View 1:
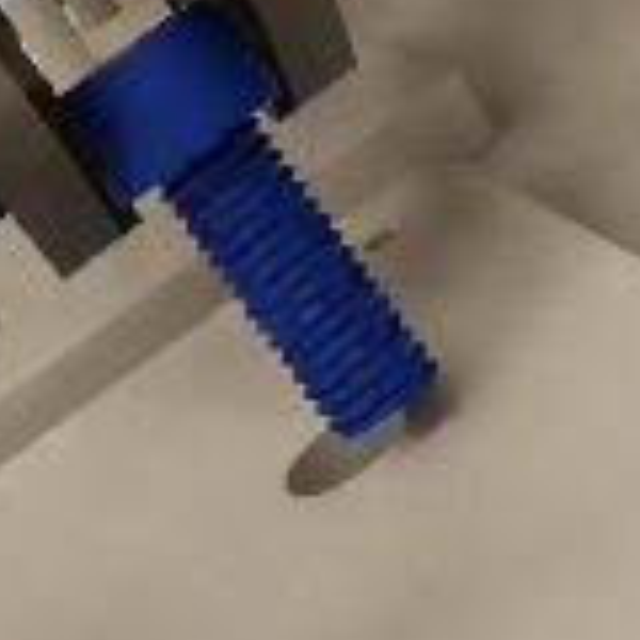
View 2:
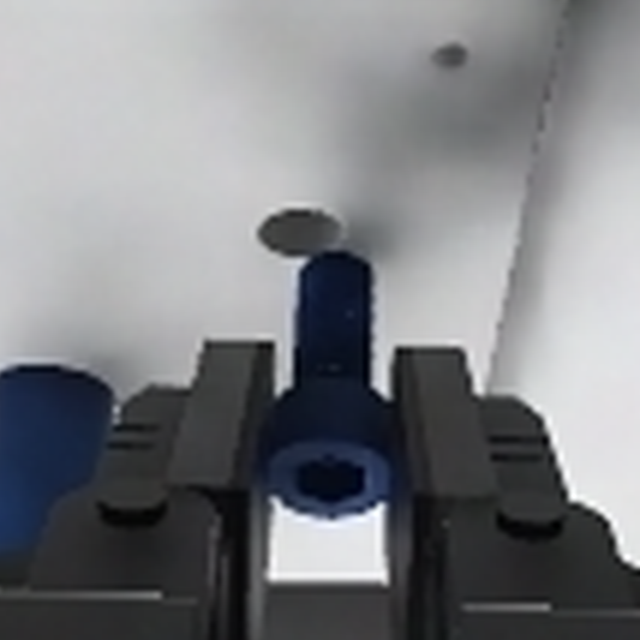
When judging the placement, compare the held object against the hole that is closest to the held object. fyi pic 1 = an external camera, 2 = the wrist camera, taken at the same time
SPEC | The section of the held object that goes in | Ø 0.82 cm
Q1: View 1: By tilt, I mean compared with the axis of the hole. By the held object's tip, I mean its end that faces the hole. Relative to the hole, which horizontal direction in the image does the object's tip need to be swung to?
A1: Left
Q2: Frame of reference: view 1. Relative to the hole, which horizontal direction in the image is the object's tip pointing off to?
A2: Right
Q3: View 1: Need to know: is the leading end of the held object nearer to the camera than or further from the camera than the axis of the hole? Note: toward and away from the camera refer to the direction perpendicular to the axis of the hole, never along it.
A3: nearer
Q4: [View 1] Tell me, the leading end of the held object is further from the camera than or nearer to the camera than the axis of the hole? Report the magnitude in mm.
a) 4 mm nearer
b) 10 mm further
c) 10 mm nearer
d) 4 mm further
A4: a
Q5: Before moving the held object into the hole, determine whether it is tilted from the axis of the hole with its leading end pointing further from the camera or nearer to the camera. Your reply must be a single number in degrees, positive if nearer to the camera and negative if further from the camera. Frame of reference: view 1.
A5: 13
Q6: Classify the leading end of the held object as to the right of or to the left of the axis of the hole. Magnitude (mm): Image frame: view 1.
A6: right, 4 mm
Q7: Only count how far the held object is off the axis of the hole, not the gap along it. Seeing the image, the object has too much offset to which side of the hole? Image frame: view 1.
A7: The right
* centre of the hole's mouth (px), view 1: x=343, y=448
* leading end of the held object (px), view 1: x=387, y=403
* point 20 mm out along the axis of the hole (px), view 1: x=179, y=208
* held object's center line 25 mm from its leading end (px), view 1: x=158, y=89
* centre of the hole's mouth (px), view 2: x=301, y=234
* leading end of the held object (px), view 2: x=335, y=275
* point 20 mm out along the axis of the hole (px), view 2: x=297, y=400
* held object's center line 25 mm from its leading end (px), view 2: x=330, y=454
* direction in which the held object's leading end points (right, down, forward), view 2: [0.00, -0.76, 0.65]
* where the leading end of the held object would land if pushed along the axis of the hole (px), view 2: x=336, y=256
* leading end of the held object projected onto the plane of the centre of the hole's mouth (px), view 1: x=407, y=432
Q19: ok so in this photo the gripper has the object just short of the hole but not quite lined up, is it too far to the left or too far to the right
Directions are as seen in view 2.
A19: too far to the right
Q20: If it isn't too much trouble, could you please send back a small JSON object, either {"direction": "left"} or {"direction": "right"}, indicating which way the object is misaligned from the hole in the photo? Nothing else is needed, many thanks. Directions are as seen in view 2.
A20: {"direction": "right"}
